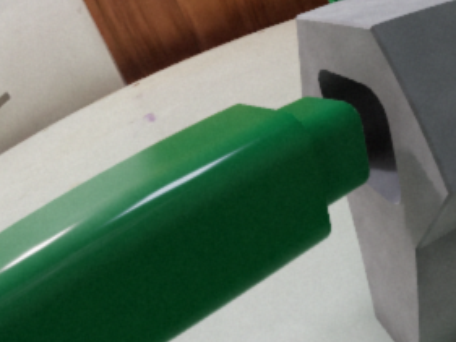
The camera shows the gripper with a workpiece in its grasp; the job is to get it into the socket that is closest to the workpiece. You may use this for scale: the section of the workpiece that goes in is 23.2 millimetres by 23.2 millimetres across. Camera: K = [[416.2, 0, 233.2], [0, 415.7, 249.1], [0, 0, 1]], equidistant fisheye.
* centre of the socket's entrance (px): x=358, y=134
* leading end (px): x=336, y=137
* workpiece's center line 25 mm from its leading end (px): x=225, y=199
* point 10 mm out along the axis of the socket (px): x=316, y=154
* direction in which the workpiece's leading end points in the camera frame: [0.82, -0.51, 0.27]
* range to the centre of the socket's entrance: 8.7 cm
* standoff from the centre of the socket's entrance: 6.7 mm
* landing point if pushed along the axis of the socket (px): x=365, y=124
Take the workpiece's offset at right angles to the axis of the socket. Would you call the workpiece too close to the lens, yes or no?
Yes
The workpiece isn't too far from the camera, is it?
No, it isn't.
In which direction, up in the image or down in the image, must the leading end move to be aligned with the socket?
down
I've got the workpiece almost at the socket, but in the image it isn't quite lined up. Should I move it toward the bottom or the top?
bottom
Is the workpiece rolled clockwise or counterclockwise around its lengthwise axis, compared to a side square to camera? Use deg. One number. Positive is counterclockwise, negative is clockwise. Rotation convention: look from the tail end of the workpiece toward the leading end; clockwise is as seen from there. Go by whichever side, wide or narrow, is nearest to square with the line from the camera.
-28
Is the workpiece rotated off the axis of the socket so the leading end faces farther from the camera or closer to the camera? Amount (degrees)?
16° farther
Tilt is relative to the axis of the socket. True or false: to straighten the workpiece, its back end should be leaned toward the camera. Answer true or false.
false
